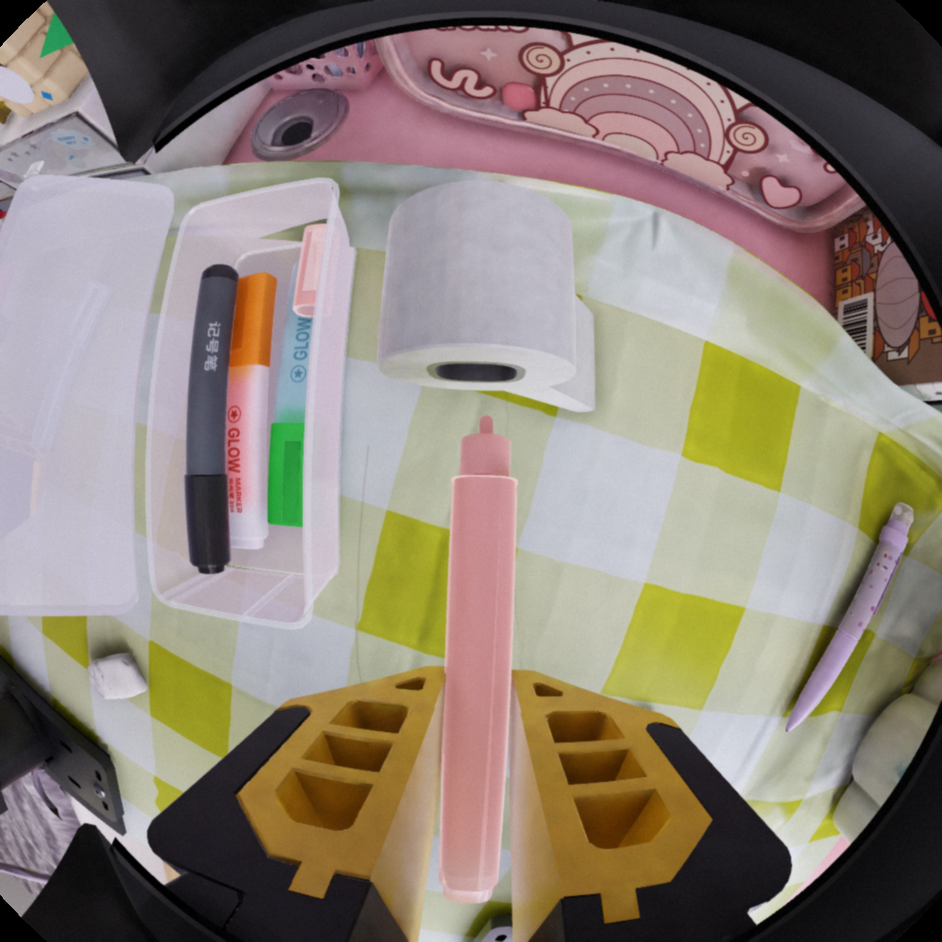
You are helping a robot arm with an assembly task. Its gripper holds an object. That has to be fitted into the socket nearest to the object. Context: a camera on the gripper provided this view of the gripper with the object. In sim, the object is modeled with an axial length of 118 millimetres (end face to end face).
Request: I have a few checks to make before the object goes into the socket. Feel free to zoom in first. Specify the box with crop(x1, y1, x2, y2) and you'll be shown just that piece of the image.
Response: crop(310, 310, 680, 680)
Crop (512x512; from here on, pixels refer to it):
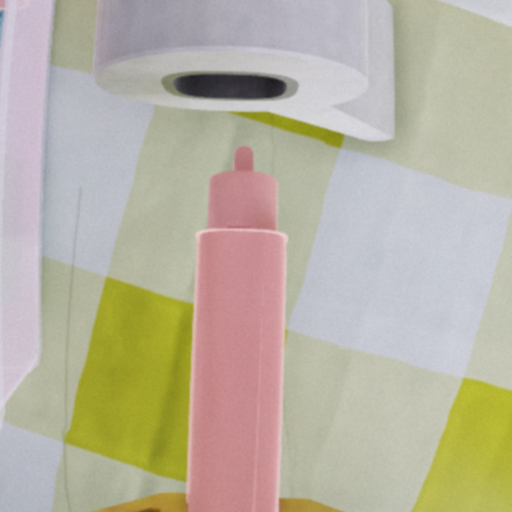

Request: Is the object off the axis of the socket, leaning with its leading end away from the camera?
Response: Yes

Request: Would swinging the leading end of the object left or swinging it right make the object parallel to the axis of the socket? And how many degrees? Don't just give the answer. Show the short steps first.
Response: Leading end at (244, 146)
50 mm back along its center line: (234, 455)
If it were straight, that would be at (234, 436)
The difference has a component of 0.8 px left
At about 6.13 px/mm, that's 0.8 / 6.13 = 0.1 mm
Its rear end leans asin(0.1 / 50) = 0° that way
Answer: 0°

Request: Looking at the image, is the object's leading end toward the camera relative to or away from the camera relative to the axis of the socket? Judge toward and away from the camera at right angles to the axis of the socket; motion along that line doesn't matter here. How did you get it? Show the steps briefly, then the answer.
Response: Leading end at (244, 146), socket at (230, 87)
Gap along the axis ≈ 10.8 mm
Pushed straight in, it lands at (246, 82)
Its miss has a component of 5.2 px toward the camera
Scale that way ≈ 1.26 px/mm
Offset = 5.2 / 1.26 = 4.1 mm
Answer: Toward

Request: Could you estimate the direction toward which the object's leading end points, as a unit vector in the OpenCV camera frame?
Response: [0.04, -0.97, 0.25]

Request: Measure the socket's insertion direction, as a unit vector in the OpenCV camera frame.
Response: [0.03, -1.00, -0.01]
